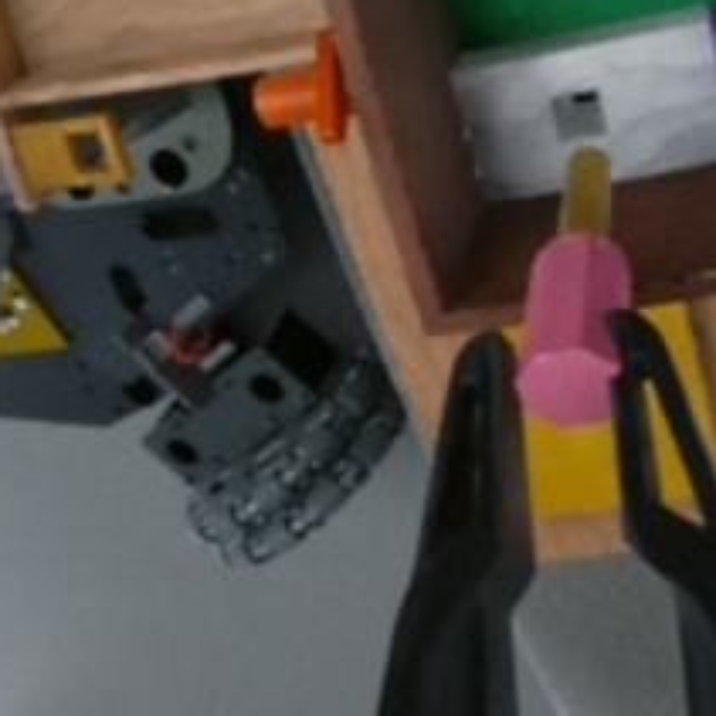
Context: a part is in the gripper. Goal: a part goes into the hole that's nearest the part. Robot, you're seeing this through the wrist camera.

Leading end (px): (589, 154)
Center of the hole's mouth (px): (581, 117)
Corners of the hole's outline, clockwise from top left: (551, 99), (600, 90), (610, 134), (562, 143)
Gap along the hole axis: 2.00 cm
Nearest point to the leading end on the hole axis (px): (571, 166)
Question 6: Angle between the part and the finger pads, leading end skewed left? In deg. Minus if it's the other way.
0
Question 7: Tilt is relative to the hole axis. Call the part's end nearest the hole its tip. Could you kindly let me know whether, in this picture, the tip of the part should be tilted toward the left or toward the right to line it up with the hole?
The tip should be tilted toward the right.
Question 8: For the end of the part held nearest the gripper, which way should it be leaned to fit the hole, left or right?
left
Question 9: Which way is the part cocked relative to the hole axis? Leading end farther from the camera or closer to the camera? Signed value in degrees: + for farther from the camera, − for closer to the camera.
-5
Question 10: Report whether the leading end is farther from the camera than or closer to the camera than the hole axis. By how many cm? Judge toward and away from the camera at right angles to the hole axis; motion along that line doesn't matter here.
0.25 cm closer
